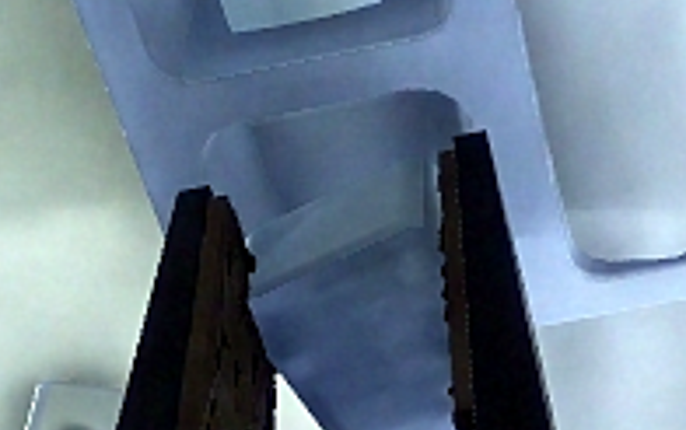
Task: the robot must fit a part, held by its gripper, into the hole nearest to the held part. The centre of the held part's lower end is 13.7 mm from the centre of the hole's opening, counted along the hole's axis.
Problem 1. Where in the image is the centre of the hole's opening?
(353, 214)

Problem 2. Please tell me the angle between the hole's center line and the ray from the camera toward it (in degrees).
36

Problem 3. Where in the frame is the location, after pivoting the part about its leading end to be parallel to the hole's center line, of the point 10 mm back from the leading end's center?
(391, 324)

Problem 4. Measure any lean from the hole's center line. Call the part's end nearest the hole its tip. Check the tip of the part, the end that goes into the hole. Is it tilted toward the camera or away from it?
Away from it

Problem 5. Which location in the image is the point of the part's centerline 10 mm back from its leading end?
(390, 321)

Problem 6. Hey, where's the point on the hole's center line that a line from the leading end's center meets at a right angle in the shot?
(352, 276)

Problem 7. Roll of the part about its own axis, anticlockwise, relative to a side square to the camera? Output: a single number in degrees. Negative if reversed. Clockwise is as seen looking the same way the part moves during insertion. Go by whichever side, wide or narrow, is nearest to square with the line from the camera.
30

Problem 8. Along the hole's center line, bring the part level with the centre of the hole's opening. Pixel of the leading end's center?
(390, 214)

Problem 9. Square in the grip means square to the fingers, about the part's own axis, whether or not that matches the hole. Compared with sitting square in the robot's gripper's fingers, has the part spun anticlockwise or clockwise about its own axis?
Anticlockwise

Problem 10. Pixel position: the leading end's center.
(391, 275)

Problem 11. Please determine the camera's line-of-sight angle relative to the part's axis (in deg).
35
